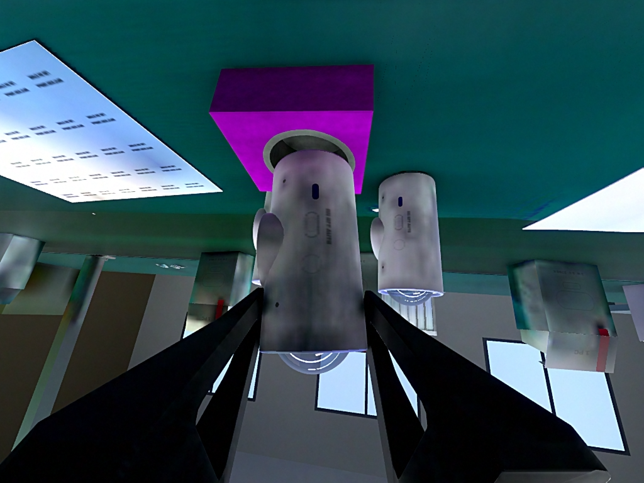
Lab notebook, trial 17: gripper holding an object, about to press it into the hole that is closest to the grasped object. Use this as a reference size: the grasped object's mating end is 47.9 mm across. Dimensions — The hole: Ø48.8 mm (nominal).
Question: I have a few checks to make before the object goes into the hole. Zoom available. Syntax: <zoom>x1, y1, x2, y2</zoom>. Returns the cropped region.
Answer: <zoom>130, 60, 490, 420</zoom>
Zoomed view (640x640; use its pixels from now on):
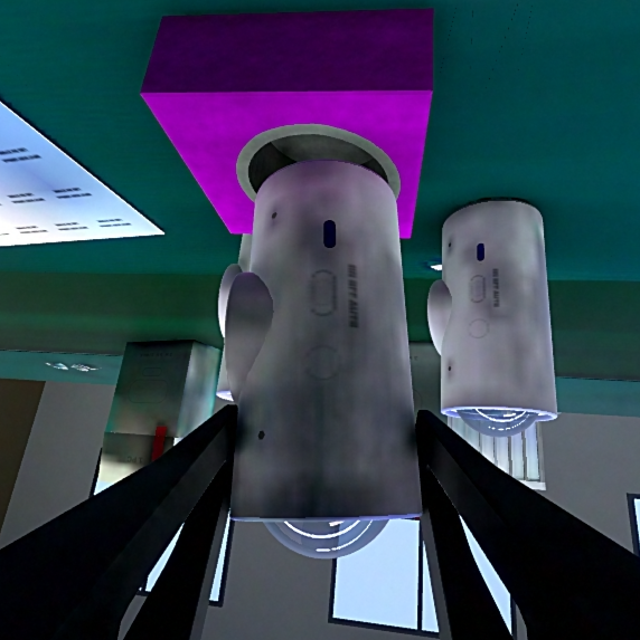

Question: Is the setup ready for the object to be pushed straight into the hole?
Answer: Not yet. Swing the object's rear end 5° to the left and 6° away from the viewer, pivoting on its leading end. Move the object 3.4 mm to the left. Then push it straight in.
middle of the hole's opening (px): (318, 186)
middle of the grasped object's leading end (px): (326, 208)
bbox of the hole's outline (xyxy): [248, 134, 388, 223]
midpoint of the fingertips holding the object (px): (327, 424)
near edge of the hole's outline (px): (323, 135)
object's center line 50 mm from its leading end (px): (326, 345)
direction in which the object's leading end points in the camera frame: [-0.02, -0.92, 0.39]
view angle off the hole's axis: 54°
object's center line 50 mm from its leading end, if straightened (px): (311, 349)
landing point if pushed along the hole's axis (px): (328, 186)
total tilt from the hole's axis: 7°
